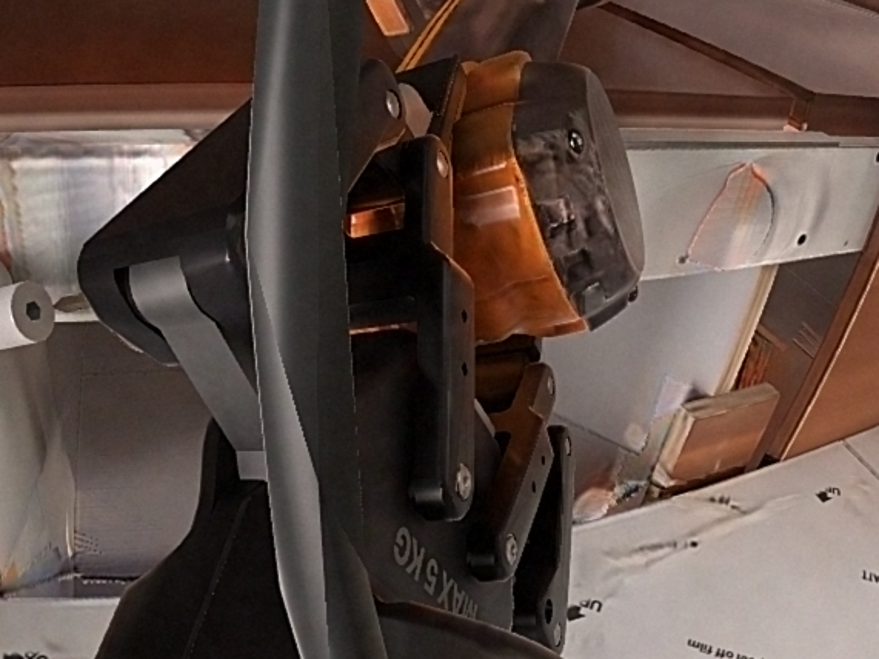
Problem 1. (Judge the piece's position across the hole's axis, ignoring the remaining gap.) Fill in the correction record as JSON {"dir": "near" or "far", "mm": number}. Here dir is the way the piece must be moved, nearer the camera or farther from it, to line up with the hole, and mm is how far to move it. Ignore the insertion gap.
{"dir": "near", "mm": 8.1}

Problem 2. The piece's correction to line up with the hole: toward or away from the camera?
Toward

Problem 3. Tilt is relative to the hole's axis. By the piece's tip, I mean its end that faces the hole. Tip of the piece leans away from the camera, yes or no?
Yes
